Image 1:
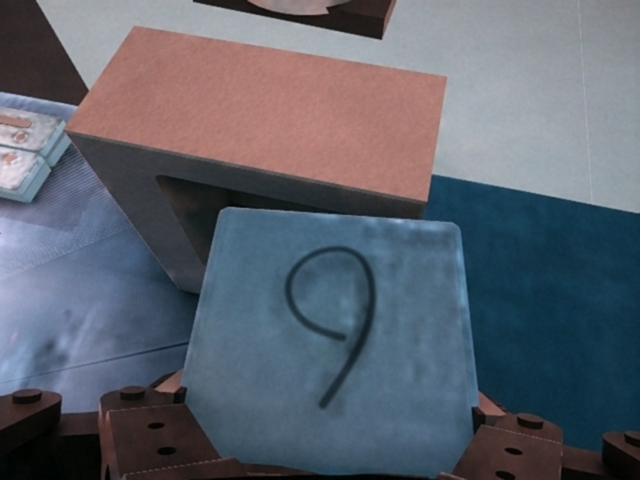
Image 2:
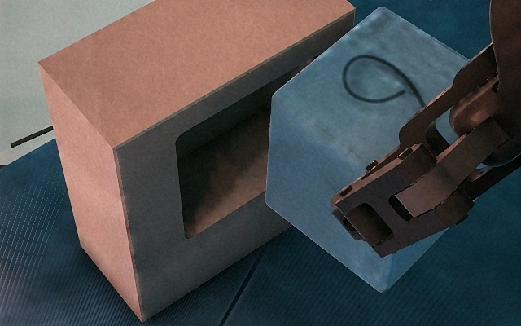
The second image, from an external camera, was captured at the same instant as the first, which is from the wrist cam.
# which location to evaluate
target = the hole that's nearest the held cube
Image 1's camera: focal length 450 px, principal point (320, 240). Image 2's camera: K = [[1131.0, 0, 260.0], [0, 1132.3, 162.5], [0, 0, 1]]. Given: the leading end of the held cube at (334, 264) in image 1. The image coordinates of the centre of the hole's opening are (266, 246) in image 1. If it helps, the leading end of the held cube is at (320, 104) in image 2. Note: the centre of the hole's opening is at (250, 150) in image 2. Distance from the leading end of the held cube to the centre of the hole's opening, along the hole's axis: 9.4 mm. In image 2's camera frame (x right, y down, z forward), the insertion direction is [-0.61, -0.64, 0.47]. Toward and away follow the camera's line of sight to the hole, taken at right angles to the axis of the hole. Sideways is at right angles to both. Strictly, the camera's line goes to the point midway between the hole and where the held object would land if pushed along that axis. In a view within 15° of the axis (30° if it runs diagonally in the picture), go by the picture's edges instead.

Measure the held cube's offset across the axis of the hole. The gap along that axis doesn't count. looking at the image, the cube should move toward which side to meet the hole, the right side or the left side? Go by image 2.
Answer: the left side
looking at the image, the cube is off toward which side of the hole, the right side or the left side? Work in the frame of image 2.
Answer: the right side
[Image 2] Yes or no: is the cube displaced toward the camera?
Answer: Yes
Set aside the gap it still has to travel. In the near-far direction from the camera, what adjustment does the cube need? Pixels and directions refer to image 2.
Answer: Move it farther from the camera.
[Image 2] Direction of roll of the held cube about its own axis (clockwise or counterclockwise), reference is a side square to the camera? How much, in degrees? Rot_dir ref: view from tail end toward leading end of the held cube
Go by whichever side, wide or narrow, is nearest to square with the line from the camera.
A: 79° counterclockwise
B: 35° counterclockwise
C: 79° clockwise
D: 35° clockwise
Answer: D
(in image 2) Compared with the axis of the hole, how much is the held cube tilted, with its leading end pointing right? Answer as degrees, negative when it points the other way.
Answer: -9
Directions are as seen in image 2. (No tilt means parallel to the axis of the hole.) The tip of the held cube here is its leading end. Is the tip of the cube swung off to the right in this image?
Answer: No.
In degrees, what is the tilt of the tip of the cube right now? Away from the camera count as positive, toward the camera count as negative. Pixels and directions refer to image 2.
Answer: -6°
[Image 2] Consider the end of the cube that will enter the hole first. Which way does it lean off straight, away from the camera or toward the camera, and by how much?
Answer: Toward the camera, 6°
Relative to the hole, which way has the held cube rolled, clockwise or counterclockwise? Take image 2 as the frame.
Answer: clockwise
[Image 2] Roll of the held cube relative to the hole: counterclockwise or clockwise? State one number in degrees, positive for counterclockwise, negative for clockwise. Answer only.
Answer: -2
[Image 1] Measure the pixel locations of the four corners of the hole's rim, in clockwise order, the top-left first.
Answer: (152, 172), (362, 215), (350, 300), (203, 266)
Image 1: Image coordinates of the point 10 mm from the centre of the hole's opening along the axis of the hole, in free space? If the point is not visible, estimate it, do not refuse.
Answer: (259, 268)
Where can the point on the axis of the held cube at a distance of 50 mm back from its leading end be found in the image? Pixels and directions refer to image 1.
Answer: (326, 414)
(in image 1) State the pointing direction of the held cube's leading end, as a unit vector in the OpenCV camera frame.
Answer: [0.06, -0.88, 0.47]
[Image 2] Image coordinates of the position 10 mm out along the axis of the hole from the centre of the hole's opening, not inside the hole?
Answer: (265, 165)
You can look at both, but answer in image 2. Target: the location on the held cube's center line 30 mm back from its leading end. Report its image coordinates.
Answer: (376, 143)
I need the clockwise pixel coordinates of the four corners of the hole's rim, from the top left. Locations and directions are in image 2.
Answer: (174, 137), (320, 51), (313, 160), (184, 242)
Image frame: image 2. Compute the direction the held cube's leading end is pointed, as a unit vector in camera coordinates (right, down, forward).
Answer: [-0.74, -0.55, 0.39]
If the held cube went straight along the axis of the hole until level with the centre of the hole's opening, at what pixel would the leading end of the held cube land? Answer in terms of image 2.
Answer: (306, 91)
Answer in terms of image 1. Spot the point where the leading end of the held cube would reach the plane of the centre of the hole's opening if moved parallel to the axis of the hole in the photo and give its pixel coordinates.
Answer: (340, 241)
